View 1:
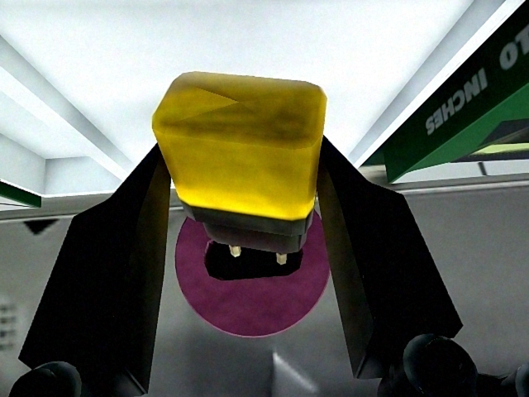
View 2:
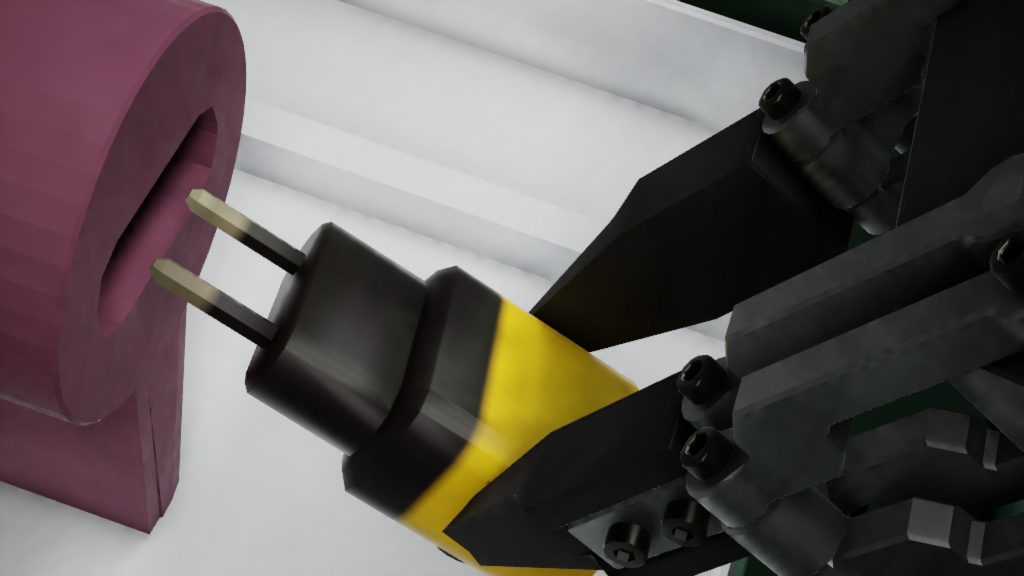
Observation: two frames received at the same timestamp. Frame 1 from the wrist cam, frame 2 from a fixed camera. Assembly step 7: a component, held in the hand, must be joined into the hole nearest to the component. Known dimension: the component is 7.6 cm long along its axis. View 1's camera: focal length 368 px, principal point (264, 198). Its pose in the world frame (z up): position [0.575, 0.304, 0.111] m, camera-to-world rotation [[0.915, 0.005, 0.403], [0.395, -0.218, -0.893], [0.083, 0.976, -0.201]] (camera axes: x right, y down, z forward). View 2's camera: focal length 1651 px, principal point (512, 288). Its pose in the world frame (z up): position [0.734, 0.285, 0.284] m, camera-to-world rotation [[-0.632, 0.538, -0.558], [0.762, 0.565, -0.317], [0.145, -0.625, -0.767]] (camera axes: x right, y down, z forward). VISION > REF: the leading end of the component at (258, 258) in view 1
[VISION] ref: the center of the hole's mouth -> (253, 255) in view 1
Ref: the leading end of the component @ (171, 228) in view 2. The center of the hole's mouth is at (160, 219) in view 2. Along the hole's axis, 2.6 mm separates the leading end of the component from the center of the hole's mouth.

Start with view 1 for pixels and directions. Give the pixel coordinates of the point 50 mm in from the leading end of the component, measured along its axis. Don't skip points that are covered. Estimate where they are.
(248, 175)
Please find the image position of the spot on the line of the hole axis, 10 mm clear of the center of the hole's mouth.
(253, 253)
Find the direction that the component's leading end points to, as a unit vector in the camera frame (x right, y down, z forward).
[0.05, 0.59, 0.81]
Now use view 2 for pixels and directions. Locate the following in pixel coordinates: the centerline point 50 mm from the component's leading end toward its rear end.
(461, 410)
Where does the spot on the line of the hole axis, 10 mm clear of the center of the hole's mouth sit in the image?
(226, 241)
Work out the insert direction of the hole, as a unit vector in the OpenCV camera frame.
[-0.94, -0.32, 0.08]
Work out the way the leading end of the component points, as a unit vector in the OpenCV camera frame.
[-0.81, -0.53, -0.26]
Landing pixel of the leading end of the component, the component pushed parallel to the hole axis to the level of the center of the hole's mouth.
(154, 222)
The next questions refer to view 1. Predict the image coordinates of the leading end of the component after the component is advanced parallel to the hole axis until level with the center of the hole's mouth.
(258, 258)
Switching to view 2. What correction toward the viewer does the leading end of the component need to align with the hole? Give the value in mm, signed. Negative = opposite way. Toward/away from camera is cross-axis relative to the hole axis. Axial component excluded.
-2
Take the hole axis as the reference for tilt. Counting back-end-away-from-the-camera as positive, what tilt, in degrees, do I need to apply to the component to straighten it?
-21 degrees
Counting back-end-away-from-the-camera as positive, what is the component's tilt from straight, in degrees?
21 degrees
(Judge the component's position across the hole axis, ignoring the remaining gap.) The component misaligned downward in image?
Yes
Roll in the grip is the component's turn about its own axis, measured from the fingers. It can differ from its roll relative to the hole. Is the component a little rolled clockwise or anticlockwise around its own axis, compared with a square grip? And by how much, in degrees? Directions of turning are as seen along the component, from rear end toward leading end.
Clockwise, 16°
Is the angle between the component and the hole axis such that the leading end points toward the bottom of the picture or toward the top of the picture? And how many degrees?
Up, 14°
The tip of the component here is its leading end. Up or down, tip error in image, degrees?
Up 14°
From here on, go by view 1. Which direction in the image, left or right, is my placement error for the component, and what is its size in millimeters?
Right, 2 mm
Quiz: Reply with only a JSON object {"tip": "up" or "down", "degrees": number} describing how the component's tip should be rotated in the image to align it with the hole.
{"tip": "up", "degrees": 24}
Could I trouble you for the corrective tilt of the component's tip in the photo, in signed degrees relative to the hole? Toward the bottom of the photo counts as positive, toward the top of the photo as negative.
-24°
